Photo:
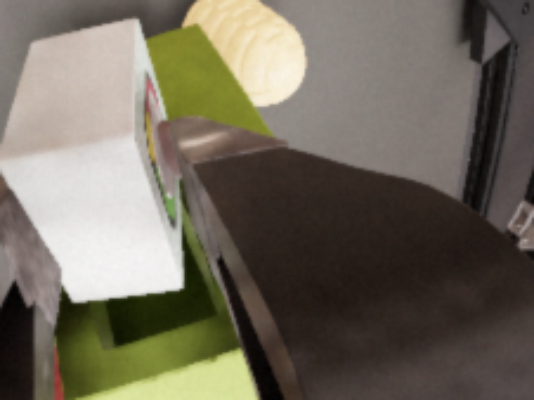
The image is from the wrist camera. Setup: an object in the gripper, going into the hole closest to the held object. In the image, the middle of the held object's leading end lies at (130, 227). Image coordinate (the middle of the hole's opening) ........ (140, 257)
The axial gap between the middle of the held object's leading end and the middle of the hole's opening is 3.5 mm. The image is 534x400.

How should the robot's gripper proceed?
Roll the object 14° counterclockwise, as seen from its tail end. Shift the object 5.4 mm towards the camera. Then push it straight in.
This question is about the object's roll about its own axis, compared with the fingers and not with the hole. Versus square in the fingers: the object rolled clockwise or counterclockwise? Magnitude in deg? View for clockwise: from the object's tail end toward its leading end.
7° clockwise
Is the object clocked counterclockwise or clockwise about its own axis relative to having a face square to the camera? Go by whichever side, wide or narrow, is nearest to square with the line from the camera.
clockwise
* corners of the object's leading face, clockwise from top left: (87, 175), (179, 159), (184, 292), (73, 306)
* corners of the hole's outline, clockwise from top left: (71, 213), (173, 179), (226, 312), (99, 352)
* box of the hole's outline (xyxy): [71, 179, 226, 352]
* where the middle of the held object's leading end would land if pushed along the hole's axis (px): (134, 238)
